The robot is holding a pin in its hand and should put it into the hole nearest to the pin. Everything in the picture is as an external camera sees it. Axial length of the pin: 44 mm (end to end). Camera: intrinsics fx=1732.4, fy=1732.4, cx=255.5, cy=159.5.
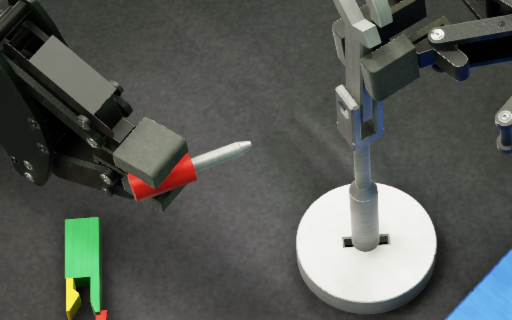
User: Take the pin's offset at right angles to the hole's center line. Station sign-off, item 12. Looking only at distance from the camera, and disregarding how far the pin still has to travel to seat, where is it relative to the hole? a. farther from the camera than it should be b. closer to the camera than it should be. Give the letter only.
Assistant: b
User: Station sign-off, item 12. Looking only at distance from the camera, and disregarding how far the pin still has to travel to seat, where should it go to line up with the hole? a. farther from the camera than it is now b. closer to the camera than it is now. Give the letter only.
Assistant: a
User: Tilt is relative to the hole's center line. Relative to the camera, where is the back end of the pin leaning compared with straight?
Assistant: Away from the camera
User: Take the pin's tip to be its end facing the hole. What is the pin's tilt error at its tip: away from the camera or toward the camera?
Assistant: The tip is off by 6° toward the camera.
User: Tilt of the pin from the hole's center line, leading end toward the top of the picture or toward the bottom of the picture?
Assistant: Down
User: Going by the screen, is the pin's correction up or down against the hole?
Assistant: The correction is down on the screen.
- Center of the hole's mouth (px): (343, 109)
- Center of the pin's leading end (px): (251, 144)
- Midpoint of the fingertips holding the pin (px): (178, 179)
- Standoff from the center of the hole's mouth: 37 mm
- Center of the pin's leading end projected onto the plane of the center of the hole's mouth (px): (343, 97)
